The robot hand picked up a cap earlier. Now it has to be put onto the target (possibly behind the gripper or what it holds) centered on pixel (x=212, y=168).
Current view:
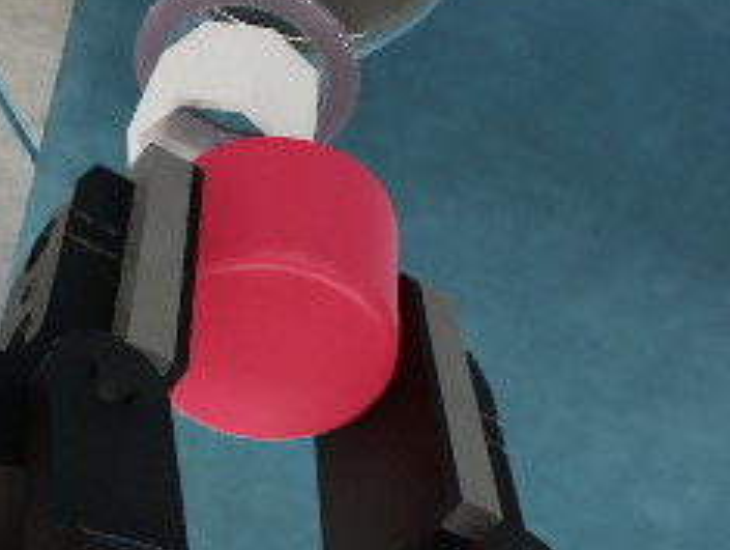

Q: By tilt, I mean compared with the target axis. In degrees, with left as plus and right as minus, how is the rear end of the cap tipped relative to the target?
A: -7°
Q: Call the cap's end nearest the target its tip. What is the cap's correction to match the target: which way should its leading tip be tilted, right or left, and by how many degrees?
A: Right, 7 degrees
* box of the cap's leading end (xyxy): [158, 136, 396, 318]
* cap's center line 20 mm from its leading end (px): (265, 354)
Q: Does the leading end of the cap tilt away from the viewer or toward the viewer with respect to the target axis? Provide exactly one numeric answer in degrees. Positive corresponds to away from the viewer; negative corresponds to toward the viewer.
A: 2
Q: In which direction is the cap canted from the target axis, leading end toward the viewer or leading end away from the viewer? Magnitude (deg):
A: away, 2 deg
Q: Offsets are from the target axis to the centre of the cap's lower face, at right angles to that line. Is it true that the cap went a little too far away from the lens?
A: No
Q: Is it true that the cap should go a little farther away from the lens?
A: Yes
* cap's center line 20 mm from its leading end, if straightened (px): (244, 354)
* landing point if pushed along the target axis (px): (292, 171)
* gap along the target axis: 11 mm
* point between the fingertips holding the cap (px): (259, 305)
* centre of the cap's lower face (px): (277, 230)
